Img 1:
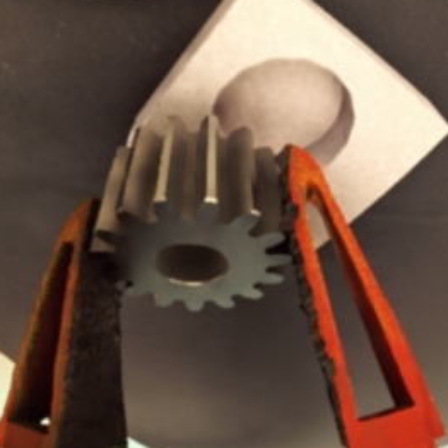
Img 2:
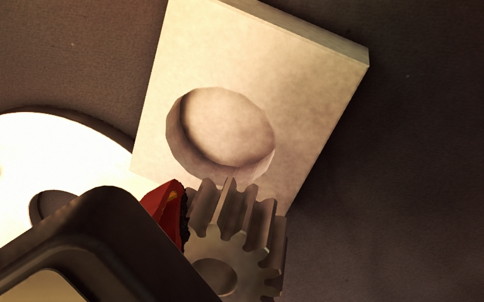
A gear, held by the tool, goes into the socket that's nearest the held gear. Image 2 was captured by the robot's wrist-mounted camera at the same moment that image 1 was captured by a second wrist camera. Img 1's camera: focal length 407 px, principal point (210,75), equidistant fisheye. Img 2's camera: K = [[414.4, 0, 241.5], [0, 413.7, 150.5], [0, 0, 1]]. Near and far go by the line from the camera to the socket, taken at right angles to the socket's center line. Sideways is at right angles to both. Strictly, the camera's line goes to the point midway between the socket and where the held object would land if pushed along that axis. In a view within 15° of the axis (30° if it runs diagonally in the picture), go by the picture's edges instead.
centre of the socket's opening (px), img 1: (283,125)
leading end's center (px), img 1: (195,181)
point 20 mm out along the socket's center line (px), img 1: (291,167)
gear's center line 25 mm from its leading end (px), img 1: (190,264)
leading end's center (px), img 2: (229,226)
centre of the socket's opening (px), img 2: (218,139)
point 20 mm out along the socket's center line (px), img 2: (202,168)
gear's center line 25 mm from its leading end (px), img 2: (213,276)
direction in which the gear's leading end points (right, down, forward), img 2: [0.17, -0.46, 0.87]
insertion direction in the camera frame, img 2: [0.23, -0.50, 0.83]
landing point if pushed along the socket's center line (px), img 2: (243,190)
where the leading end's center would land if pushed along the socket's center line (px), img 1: (201,133)
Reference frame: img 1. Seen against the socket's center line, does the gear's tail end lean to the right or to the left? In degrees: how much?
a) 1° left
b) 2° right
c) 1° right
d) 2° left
b
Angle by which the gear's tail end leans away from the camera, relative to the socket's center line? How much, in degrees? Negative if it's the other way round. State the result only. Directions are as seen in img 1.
4
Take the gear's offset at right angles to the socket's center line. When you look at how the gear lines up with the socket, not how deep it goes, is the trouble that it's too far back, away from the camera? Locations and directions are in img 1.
Yes
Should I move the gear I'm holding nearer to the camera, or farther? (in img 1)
I should move it nearer.
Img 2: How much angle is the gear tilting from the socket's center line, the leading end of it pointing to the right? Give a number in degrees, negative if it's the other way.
-2
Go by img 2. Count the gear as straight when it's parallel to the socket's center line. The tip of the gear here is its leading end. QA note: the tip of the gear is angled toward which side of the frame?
Left
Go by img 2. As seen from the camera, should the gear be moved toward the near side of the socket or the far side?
near
